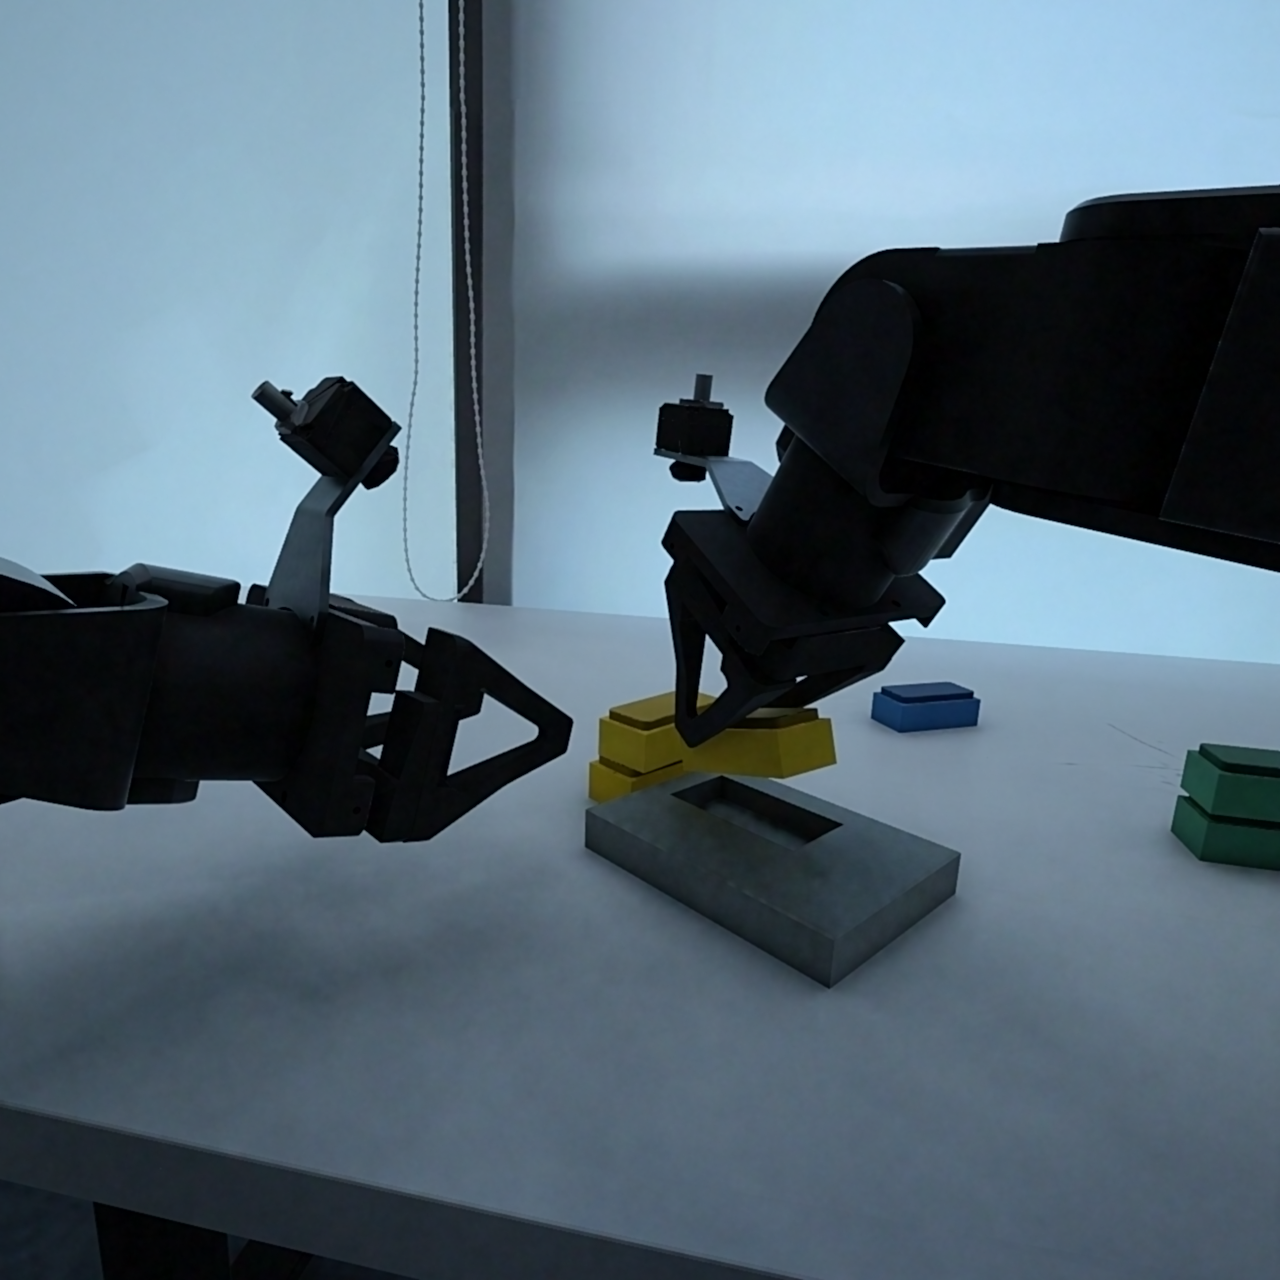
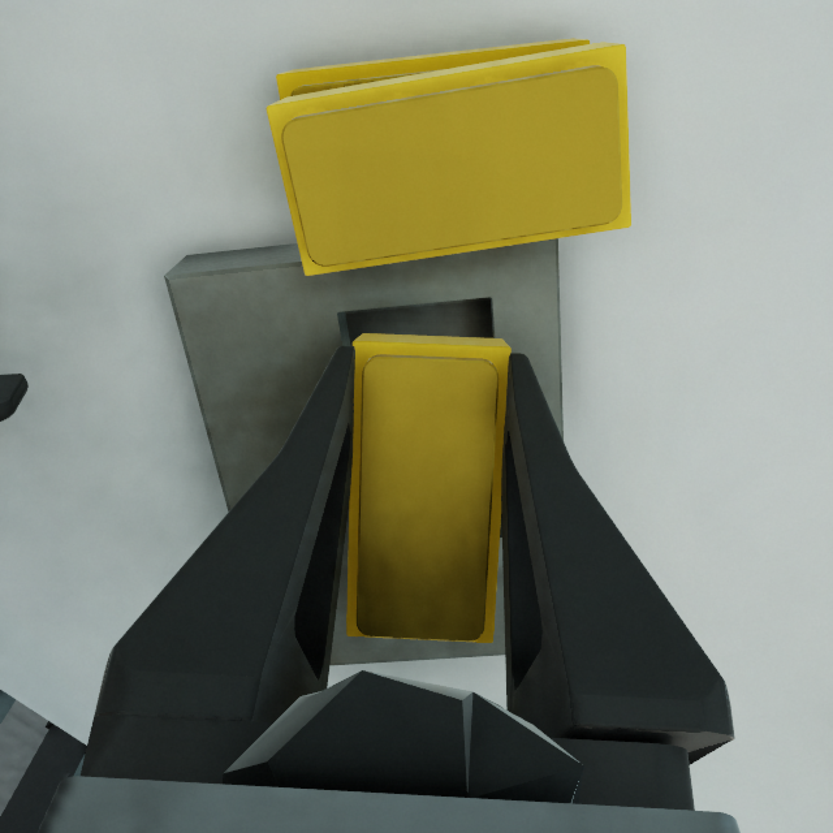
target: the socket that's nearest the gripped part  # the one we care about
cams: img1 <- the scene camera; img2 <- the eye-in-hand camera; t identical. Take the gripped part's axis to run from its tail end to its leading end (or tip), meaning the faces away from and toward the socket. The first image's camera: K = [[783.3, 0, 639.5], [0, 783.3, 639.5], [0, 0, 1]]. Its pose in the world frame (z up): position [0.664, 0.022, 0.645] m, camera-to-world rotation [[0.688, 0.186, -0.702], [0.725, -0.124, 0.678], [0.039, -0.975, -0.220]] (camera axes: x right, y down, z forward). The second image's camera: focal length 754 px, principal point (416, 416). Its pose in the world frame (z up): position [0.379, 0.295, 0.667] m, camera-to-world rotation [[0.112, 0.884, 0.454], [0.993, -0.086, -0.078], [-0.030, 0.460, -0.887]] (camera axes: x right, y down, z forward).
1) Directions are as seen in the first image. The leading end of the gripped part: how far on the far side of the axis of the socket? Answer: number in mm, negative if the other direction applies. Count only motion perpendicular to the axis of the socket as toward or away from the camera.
0

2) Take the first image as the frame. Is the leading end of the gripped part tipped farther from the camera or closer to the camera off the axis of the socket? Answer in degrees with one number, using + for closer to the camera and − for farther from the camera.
+12

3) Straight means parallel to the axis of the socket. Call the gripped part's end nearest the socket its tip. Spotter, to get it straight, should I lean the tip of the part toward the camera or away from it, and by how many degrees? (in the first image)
Away from the camera, 12°

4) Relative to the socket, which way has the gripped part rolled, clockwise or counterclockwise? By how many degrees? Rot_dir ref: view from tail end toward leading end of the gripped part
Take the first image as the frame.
8° clockwise

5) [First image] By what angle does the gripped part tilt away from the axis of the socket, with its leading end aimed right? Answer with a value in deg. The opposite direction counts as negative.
+12

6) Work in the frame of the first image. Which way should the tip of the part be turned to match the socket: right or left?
Left
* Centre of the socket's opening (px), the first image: (753, 808)
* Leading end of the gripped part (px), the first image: (756, 767)
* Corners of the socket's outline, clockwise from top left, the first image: (669, 794), (721, 775), (844, 824), (793, 850)
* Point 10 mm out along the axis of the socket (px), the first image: (755, 787)
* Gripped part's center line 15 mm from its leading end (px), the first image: (752, 733)
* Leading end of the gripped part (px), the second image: (426, 473)
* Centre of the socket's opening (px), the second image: (429, 432)
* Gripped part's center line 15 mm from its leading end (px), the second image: (425, 492)
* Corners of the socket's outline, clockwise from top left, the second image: (336, 312), (492, 297), (508, 536), (376, 546)
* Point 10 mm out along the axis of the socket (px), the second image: (428, 452)
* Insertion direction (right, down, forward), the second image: [0.03, -0.46, 0.89]
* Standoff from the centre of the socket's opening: 20 mm
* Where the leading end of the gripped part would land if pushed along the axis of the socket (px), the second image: (428, 433)
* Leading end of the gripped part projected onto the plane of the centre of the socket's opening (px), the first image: (753, 809)

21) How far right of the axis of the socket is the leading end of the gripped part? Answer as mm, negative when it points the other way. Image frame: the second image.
0
